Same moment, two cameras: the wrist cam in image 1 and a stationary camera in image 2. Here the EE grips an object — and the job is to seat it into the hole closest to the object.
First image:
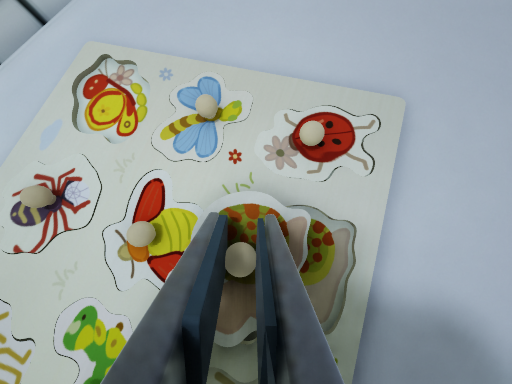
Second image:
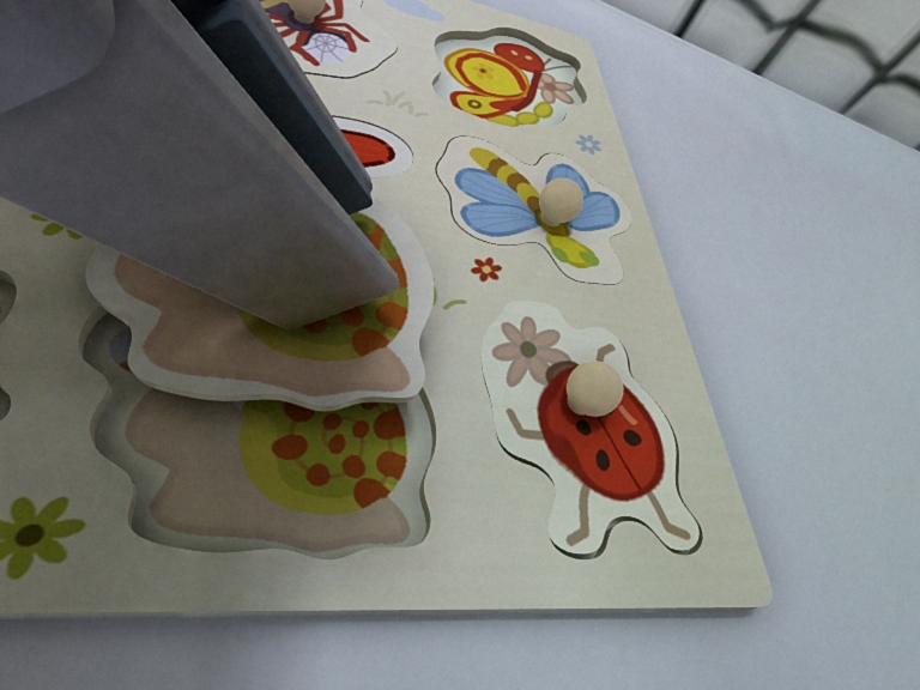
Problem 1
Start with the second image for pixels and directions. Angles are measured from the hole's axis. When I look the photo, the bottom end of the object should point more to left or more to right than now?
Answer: left
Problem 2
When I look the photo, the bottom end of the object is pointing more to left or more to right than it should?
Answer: right
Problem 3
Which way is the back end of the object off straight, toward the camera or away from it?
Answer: Toward the camera, by 10.0°.
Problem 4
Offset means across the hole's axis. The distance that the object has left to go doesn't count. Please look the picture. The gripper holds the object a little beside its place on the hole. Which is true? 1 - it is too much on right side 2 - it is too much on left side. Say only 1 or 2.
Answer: 2
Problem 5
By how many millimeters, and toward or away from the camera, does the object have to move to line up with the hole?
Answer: 23 mm toward the camera.
